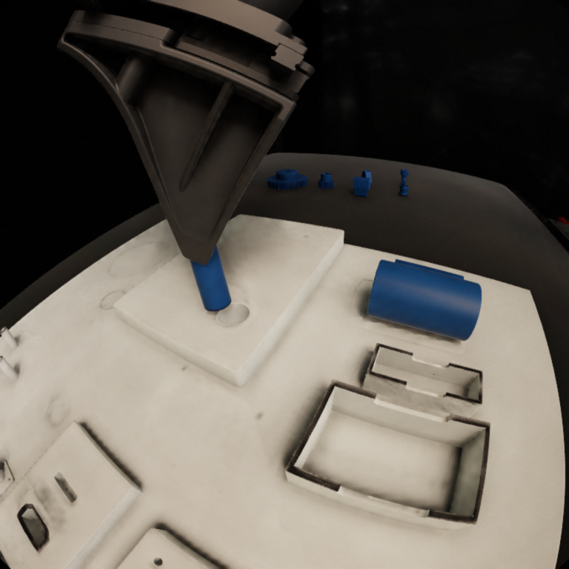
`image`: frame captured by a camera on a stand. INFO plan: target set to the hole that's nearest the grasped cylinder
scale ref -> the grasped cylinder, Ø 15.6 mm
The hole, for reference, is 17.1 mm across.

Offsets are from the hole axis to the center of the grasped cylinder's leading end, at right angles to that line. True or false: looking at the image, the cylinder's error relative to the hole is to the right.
False
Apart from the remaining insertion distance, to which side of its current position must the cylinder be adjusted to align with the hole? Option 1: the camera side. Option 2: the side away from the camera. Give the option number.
1
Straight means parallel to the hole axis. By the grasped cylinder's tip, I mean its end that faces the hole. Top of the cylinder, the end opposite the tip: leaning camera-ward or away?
Away
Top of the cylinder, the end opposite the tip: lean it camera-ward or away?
Camera-ward
